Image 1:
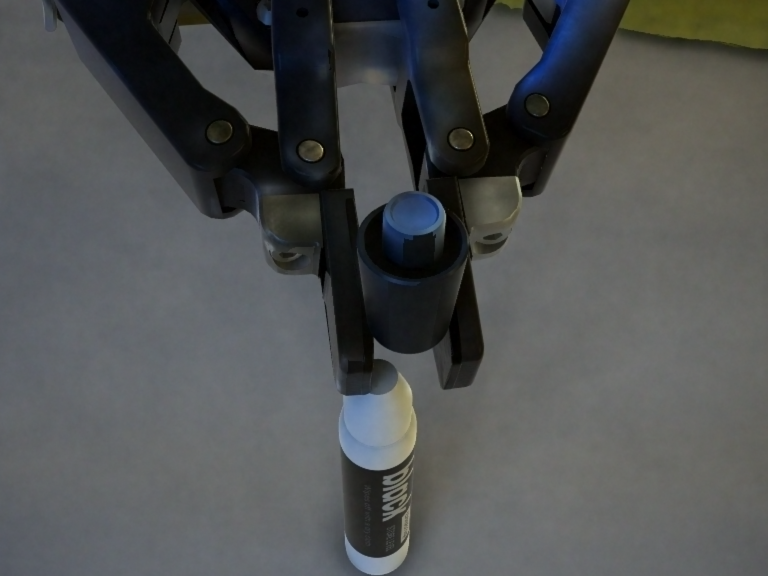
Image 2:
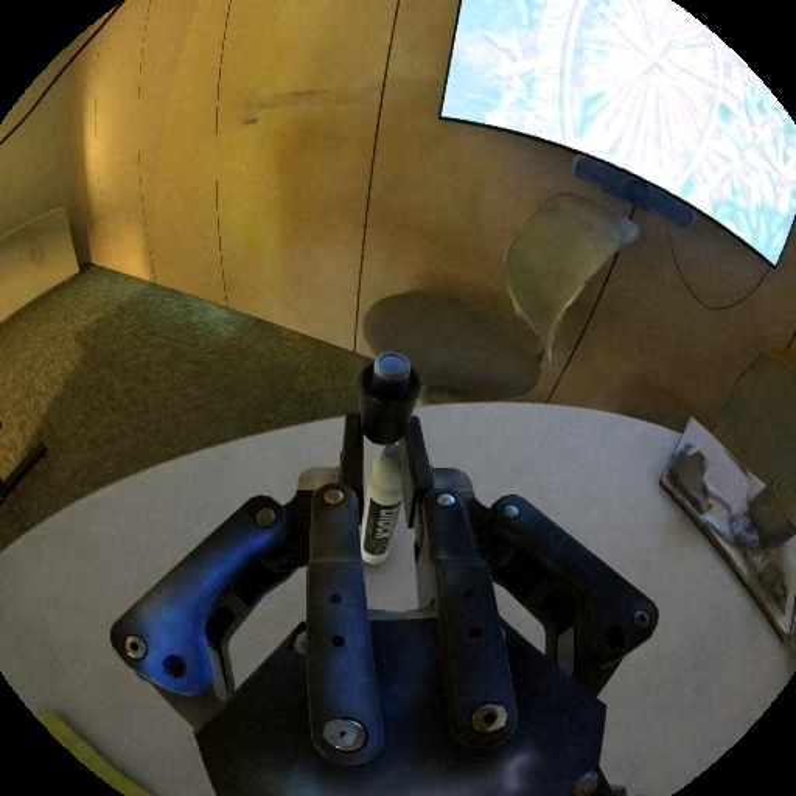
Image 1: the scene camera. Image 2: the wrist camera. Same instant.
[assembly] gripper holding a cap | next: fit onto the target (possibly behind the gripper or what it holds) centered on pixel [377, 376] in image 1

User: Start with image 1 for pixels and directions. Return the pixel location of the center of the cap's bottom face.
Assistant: [408, 321]
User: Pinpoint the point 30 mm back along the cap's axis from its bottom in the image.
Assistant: [414, 214]
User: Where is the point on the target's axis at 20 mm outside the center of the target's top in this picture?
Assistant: [378, 327]
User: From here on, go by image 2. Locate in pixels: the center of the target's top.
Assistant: [394, 451]
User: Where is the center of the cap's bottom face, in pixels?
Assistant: [383, 427]
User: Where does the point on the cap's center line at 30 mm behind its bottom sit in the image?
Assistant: [392, 364]
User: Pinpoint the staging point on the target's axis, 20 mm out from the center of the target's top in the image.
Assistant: [401, 416]
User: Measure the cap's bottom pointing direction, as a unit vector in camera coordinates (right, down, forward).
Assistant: [-0.12, 0.66, 0.74]
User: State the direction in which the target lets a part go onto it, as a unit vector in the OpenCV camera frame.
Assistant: [-0.13, 0.73, 0.67]
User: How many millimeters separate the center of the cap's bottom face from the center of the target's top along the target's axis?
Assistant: 16 mm
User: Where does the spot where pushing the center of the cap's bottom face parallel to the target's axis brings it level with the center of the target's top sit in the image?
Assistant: [379, 456]
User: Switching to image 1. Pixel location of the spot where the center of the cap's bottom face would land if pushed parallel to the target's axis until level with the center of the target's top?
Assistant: [405, 361]
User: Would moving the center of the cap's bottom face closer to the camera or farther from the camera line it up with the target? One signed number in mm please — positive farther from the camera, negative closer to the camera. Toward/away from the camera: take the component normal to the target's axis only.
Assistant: -4
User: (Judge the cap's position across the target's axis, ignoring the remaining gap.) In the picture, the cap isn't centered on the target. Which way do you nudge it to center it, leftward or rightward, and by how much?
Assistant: Leftward, 6 mm
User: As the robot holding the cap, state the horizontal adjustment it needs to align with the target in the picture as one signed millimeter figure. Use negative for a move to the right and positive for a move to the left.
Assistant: +6 mm
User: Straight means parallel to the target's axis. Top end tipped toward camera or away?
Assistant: away
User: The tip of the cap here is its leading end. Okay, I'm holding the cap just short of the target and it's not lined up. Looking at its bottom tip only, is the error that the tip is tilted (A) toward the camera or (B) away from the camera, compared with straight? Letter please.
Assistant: A
